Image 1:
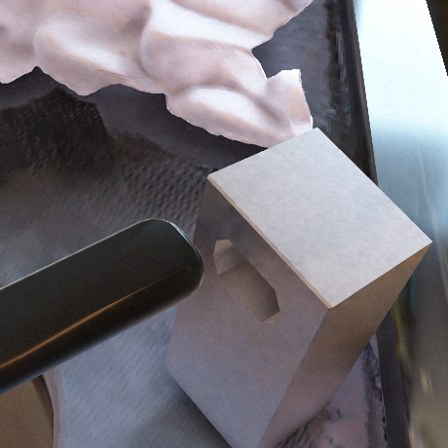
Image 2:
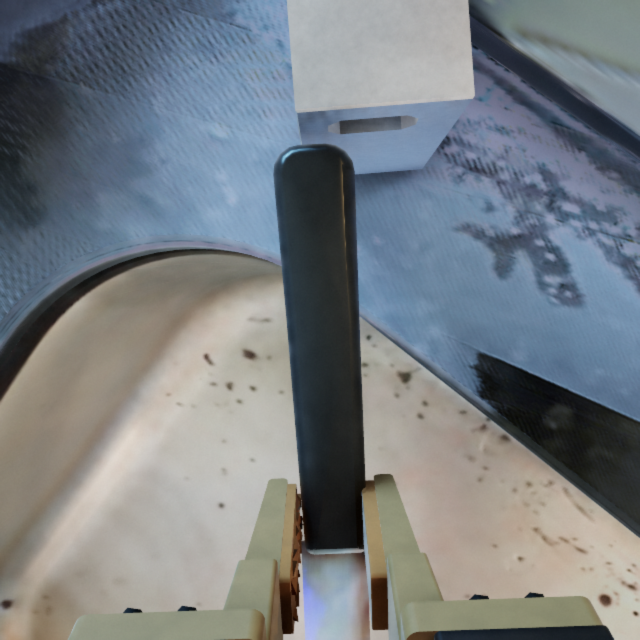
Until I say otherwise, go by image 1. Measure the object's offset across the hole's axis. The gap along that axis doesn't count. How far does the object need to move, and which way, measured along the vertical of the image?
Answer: 11.4 mm toward the bottom

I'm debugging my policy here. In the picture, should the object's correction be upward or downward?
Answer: Downward

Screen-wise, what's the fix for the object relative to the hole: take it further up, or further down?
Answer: Take it further down on the screen.

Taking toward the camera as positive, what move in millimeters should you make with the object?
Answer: 7.5 mm

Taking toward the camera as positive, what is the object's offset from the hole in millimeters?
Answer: -7.5 mm

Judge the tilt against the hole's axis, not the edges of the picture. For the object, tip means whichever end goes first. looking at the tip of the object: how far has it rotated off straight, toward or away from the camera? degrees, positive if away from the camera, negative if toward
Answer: -2°

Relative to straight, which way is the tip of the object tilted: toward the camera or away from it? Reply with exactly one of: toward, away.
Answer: toward

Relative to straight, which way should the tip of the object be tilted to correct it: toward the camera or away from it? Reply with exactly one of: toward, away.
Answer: away
